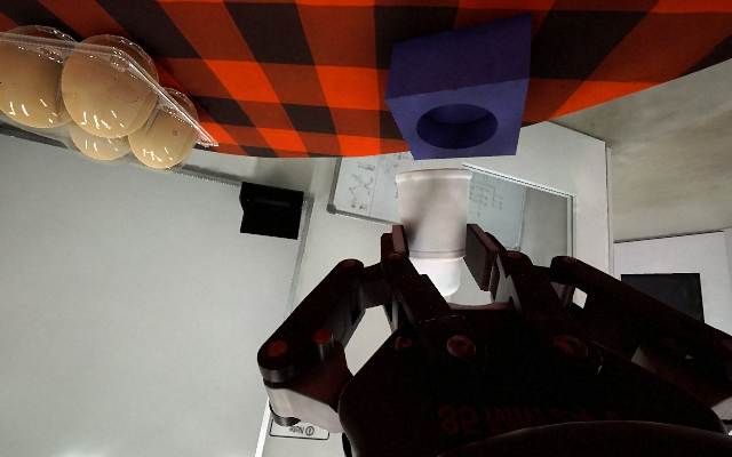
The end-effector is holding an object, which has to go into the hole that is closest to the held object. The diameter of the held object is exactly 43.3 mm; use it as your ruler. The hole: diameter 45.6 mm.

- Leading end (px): (432, 173)
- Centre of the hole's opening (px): (455, 129)
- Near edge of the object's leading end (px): (433, 168)
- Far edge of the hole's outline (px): (452, 149)
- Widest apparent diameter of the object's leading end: 77 px
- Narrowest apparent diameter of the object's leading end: 8 px
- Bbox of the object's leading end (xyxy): [395, 168, 471, 177]
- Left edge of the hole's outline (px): (415, 128)
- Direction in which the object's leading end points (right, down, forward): [-0.03, -1.00, -0.08]
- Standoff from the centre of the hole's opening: 27 mm
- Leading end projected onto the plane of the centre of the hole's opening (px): (437, 132)
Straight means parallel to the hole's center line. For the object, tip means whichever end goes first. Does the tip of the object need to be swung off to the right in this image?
Yes.
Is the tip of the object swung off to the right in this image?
No.
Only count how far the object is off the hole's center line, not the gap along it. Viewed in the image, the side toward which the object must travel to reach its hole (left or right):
Right
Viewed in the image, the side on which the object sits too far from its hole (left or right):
Left
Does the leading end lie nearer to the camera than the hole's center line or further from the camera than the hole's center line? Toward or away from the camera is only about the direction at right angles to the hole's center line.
Further
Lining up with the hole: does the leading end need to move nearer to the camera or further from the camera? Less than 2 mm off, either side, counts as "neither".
Nearer
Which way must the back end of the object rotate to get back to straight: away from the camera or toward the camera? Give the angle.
Toward the camera, 19°
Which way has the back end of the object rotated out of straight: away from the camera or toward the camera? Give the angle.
Away from the camera, 19°
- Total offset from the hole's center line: 11 mm
